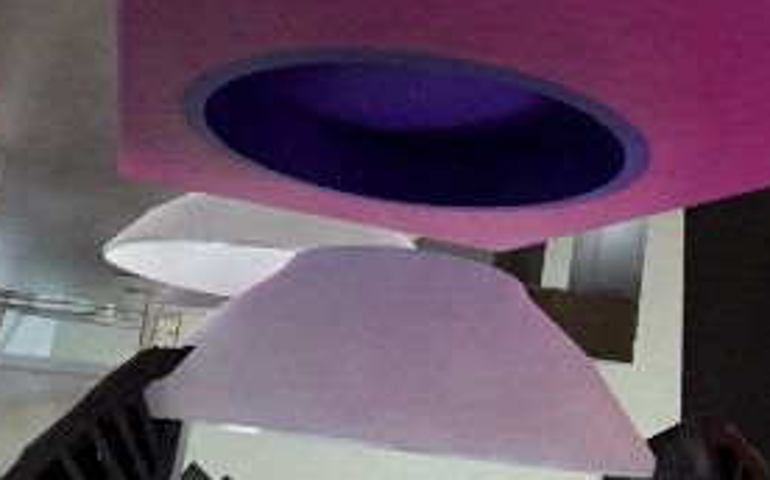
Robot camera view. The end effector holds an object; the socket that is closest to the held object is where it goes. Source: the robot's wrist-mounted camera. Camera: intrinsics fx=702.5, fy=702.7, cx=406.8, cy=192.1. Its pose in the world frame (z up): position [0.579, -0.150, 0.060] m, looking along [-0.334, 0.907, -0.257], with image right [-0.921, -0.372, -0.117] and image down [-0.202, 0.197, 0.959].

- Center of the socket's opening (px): (412, 154)
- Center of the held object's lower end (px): (405, 280)
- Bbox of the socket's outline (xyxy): [204, 62, 626, 207]
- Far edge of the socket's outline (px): (407, 203)
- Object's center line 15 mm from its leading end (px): (393, 381)
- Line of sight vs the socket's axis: 72°
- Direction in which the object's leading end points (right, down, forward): [0.11, -0.93, 0.35]
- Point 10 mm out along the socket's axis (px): (404, 216)
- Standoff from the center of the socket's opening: 19.2 mm
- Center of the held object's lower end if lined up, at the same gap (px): (397, 276)
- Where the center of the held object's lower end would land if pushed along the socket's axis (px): (420, 160)
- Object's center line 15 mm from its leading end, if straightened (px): (393, 382)

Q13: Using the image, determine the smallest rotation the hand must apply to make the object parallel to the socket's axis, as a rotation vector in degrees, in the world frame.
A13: [-5, -2, 0]

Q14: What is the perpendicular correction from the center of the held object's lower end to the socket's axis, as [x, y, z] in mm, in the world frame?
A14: [2.3, -2.3, 0.0]

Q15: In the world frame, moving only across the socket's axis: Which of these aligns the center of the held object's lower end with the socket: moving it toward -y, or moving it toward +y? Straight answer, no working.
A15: -y

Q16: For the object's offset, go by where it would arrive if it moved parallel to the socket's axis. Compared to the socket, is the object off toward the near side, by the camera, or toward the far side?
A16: Toward the far side, 2.9 mm.

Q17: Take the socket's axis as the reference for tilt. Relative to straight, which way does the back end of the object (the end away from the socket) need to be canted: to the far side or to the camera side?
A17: Far side

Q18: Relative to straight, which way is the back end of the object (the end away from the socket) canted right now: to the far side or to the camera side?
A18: Camera side

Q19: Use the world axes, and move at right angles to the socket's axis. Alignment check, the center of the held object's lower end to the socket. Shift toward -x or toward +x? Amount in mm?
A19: 2.3 mm +x
